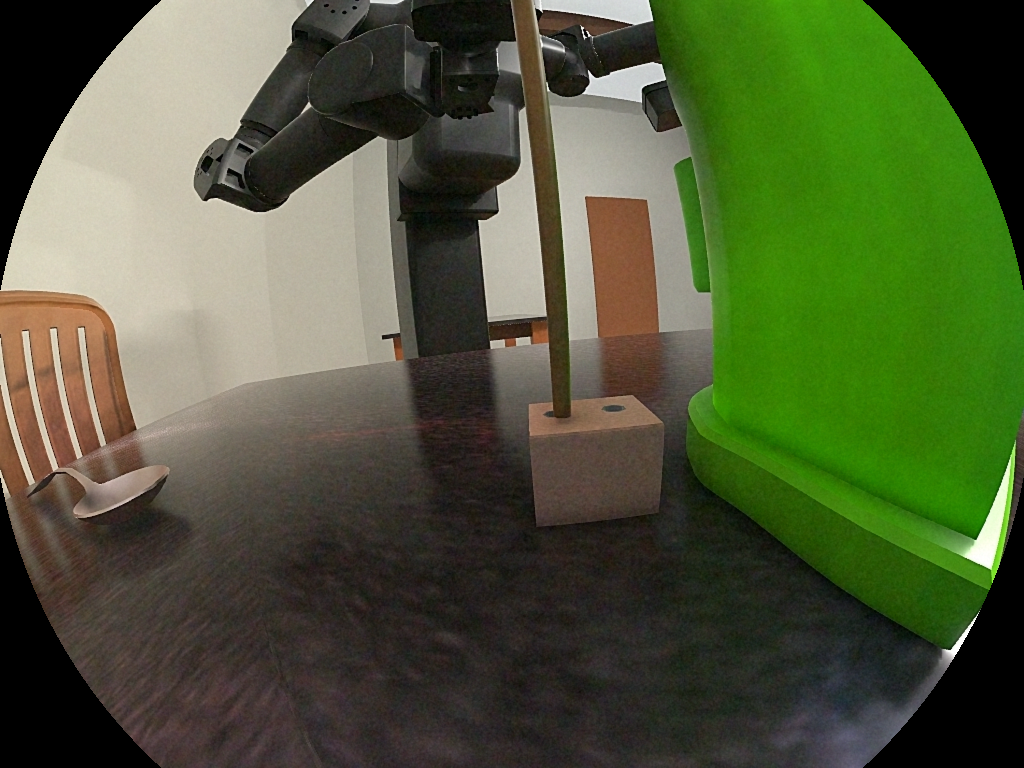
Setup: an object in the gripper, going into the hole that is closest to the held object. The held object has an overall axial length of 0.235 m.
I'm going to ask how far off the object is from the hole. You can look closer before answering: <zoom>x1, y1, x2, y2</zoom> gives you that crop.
<zoom>470, 280, 630, 440</zoom>
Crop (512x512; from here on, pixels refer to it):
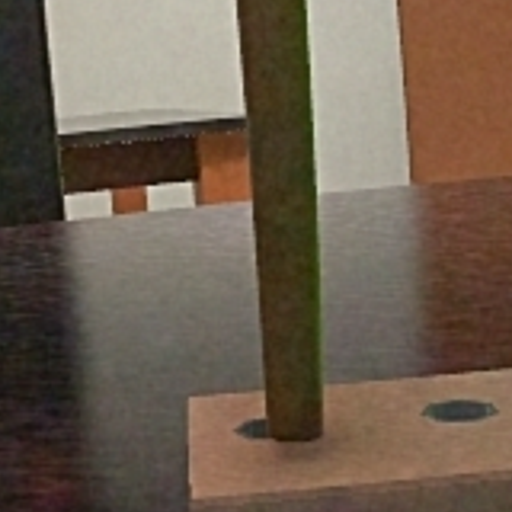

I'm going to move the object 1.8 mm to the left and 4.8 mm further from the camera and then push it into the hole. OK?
Yes. It's already straight, so go ahead.
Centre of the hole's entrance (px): [274, 427]
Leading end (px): [296, 433]
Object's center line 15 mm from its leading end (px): [287, 241]
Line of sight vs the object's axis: 72°
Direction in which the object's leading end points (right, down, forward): [0.08, 0.97, 0.21]
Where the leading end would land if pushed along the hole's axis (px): [297, 444]
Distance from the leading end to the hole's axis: 5.1 mm
